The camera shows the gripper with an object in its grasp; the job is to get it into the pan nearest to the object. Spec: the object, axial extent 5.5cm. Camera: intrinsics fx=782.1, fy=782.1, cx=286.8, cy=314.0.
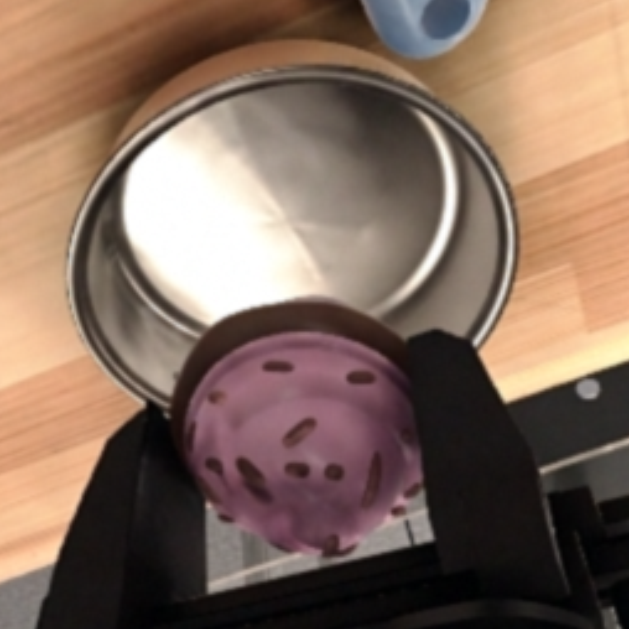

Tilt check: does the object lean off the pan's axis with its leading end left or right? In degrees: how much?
right, 9°
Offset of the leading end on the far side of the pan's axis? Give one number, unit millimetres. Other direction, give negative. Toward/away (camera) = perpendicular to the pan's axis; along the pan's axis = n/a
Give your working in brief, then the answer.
Leading end at (314, 355), pan at (302, 285)
Gap along the axis ≈ 10.0 mm
Pushed straight in, it lands at (308, 325)
Its miss has a component of 40.4 px away from the camera
Scale that way ≈ 3.42 px/mm
Offset = 40.4 / 3.42 = 11.8 mm
Answer: 11.8
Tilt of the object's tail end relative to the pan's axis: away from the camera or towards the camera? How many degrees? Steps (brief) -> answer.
If it were straight, the object would be seen about 44° from end-on
It's seen about 30° from end-on
Its tail end leans 44 - 30 = 14° towards the camera, so its leading end points away from the camera
Answer: towards, 14°
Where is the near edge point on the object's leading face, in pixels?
(304, 292)
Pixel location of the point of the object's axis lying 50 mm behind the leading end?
(297, 510)
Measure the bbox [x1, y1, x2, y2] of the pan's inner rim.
[88, 84, 504, 427]
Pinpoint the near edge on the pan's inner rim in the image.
(262, 89)
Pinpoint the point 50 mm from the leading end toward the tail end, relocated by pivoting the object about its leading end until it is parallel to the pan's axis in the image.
(354, 555)
